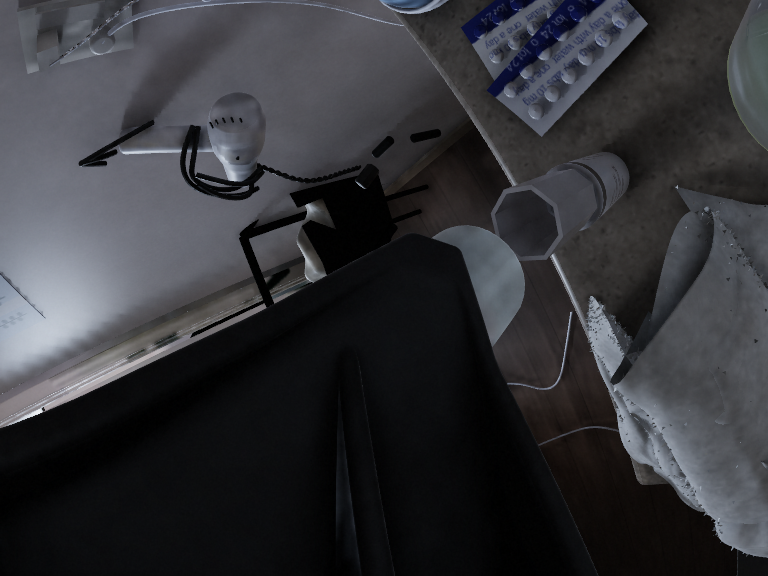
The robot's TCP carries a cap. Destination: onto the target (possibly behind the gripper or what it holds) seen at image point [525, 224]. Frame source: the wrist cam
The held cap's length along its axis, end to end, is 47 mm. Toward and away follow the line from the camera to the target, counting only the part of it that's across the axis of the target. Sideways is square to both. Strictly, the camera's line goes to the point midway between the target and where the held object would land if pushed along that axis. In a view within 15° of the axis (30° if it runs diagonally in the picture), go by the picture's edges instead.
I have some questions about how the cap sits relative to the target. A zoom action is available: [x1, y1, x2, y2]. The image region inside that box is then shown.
[400, 150, 650, 400]
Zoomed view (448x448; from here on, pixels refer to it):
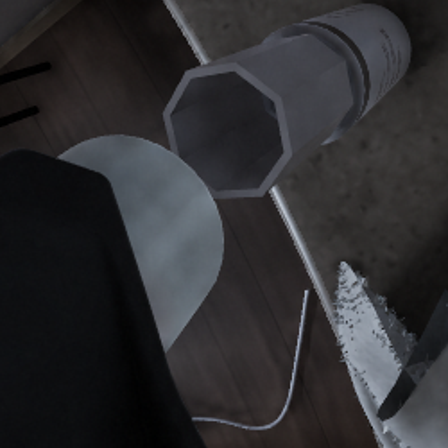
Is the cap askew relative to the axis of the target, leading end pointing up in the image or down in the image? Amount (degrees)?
Up, 7°
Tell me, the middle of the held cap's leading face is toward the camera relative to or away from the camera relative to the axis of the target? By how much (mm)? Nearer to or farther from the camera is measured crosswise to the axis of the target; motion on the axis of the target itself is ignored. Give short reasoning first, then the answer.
Leading end at (135, 224), target at (225, 132)
Gap along the axis ≈ 22.6 mm
Pushed straight on, it lands at (201, 180)
Its miss has a component of 45.0 px away from the camera
Scale that way ≈ 4.91 px/mm
Offset = 45.0 / 4.91 = 9.2 mm
Answer: Away, 9.2 mm
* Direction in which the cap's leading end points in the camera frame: [0.61, -0.44, 0.66]
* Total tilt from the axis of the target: 7°
